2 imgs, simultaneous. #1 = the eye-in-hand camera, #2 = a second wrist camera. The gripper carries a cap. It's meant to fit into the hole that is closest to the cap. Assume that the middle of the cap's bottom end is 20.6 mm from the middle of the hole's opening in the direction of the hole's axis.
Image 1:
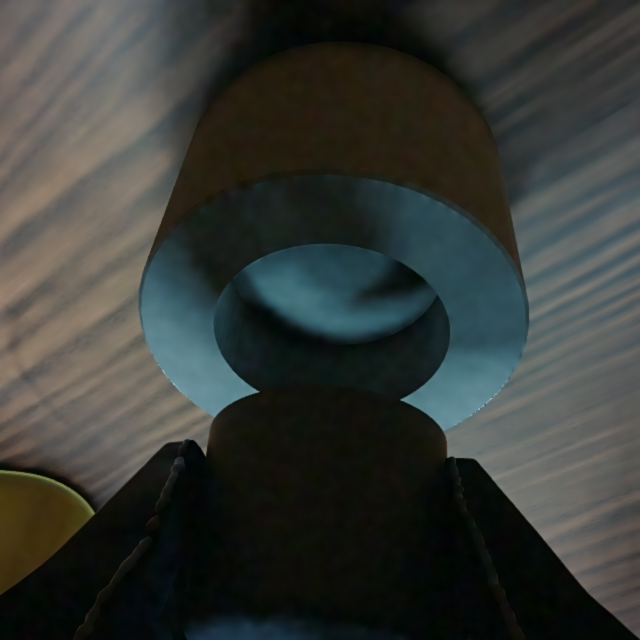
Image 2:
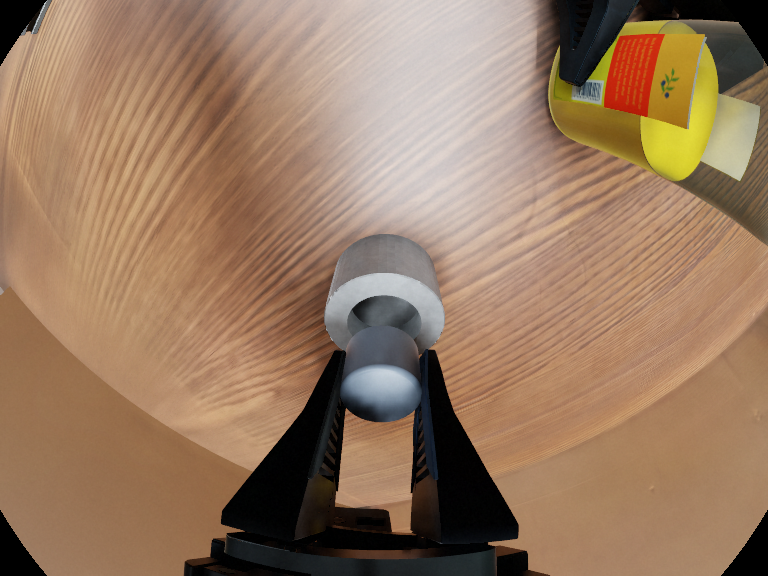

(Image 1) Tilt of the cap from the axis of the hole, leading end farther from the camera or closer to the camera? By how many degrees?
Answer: Closer, 10°

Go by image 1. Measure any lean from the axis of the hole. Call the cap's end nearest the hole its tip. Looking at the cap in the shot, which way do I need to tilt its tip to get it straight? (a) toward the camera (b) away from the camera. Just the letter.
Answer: b

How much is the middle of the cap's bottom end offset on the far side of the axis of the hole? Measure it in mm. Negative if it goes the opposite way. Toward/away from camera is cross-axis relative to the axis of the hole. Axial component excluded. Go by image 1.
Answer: 0.2
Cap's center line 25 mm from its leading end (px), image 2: (380, 396)
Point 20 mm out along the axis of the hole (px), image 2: (383, 355)

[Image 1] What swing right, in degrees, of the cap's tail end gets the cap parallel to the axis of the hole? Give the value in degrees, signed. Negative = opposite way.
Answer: -1

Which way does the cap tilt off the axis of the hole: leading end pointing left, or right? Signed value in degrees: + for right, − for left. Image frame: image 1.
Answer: -1

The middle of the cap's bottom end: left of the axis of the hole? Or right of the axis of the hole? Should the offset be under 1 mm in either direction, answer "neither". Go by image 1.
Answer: neither
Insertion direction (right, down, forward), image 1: [0.07, -0.69, 0.72]
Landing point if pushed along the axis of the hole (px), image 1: (335, 338)
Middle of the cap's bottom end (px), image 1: (327, 446)
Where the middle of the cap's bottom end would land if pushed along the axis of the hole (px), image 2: (382, 324)
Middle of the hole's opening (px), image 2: (384, 324)
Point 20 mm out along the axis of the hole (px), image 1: (322, 440)
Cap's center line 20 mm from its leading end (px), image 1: (318, 596)
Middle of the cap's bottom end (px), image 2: (382, 355)
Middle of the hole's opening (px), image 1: (330, 337)
